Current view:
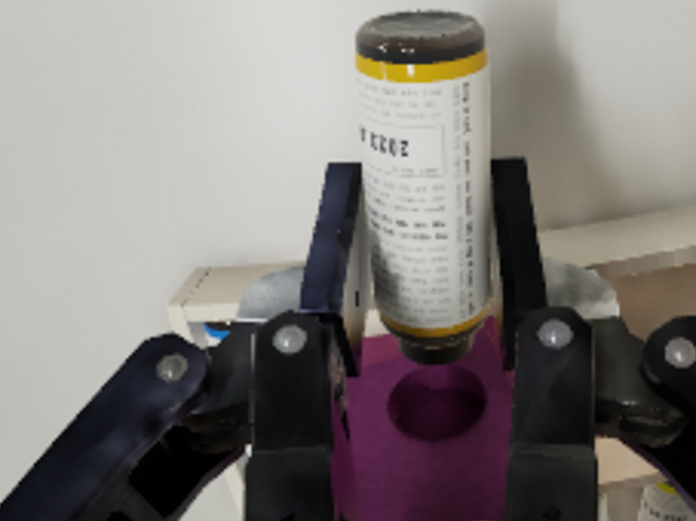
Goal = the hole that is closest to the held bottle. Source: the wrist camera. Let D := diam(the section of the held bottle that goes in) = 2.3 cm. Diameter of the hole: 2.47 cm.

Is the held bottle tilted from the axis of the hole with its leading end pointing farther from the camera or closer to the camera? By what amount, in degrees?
6 degrees closer

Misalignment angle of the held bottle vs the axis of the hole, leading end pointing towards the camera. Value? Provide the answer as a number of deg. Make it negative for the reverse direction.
6

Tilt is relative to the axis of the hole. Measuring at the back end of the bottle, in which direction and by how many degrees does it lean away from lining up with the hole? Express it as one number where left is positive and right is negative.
-9°

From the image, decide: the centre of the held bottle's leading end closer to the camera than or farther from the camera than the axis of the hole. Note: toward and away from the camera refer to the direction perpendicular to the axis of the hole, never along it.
Closer
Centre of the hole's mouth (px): (436, 401)
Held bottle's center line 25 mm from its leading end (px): (429, 244)
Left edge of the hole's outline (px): (387, 412)
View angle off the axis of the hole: 39 degrees
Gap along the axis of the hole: 28.3 mm
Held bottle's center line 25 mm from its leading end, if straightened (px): (413, 255)
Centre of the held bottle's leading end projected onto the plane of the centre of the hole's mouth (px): (455, 416)
